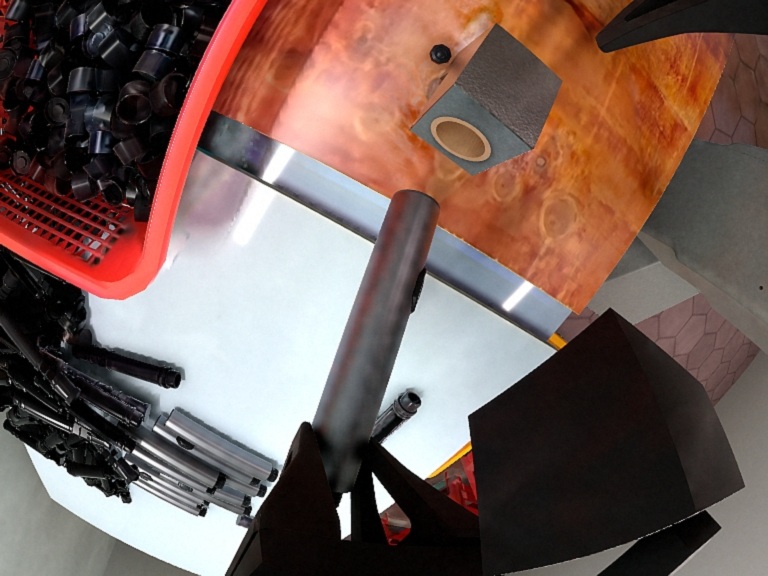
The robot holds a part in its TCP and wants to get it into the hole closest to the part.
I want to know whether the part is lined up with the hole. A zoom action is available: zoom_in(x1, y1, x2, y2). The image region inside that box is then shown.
zoom_in(290, 40, 620, 370)
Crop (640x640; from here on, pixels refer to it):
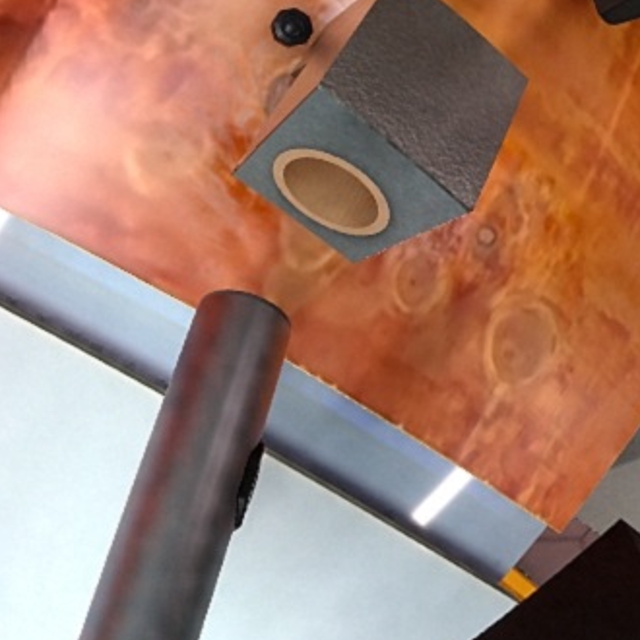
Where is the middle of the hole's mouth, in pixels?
[330, 194]
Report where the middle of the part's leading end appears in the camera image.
[245, 318]
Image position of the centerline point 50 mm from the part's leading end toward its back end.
[187, 492]
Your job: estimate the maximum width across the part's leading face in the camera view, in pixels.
97 px
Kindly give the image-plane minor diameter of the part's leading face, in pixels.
50 px
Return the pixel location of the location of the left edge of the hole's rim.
[284, 167]
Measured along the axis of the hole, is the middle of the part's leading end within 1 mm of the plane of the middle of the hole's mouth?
no
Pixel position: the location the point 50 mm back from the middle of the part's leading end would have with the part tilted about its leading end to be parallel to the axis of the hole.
[149, 482]
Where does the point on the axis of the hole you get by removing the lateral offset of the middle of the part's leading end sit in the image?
[265, 304]
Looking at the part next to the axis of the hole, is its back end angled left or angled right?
right
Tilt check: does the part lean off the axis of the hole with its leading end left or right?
left
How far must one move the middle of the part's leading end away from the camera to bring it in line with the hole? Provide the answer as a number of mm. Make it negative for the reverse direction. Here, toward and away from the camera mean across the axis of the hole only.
-16.6
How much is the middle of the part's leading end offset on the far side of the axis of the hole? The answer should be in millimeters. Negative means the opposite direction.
16.6
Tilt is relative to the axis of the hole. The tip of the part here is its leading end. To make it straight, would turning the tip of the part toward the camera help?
Yes
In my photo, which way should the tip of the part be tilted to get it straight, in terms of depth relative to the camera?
Toward the camera
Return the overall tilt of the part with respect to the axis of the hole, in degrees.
16 deg
